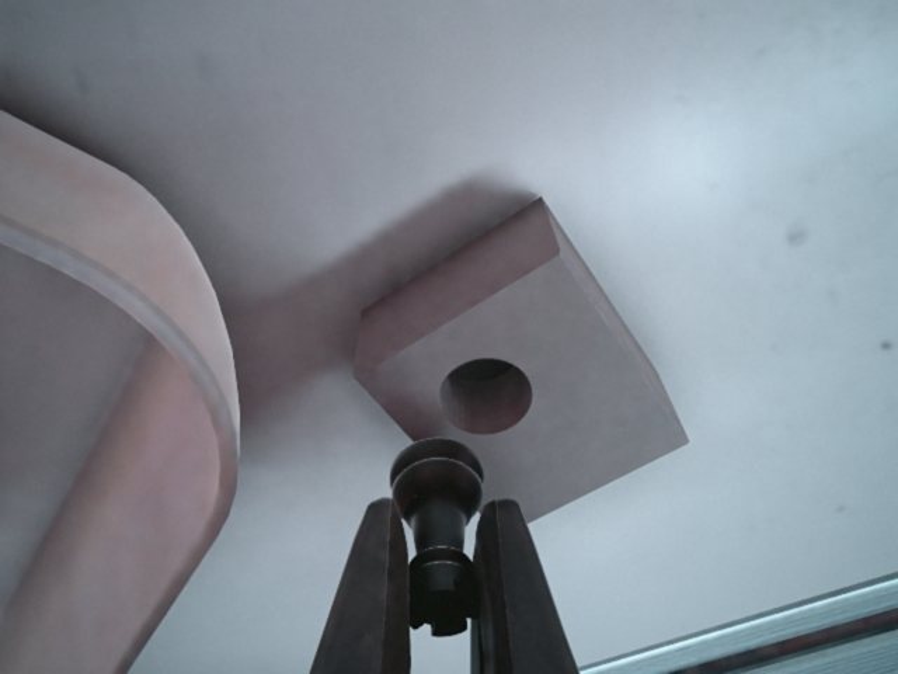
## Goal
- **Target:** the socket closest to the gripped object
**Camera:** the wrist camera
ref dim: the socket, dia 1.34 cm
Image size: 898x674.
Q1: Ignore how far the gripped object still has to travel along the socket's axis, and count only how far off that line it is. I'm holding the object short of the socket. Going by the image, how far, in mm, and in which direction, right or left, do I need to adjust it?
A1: 7 mm, right
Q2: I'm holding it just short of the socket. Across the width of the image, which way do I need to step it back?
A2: To the right.
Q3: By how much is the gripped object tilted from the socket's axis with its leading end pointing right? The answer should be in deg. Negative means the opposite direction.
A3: -1
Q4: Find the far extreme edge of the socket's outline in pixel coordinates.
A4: [487, 434]
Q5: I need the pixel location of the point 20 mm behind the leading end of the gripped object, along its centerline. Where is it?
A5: [441, 593]
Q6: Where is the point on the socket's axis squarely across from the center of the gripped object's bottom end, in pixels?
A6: [490, 436]
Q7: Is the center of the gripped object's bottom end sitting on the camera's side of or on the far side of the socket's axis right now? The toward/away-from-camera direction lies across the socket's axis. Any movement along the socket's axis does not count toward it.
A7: Far side
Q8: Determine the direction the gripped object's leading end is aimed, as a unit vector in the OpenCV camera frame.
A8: [-0.04, -0.56, 0.83]
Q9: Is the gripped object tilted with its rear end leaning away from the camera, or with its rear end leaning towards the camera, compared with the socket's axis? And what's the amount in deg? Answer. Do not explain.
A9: Away, 3 degrees
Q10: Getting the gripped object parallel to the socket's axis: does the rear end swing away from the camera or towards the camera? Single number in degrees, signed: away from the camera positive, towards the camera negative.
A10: -3
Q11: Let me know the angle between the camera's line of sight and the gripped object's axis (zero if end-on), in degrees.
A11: 44 degrees
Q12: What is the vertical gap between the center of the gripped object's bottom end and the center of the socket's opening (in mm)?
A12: 9 mm
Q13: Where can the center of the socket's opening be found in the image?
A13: [485, 397]
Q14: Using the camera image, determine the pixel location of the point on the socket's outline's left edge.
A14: [438, 400]
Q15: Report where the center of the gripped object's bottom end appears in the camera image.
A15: [436, 471]
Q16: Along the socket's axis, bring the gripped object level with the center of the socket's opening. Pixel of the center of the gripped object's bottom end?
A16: [435, 431]
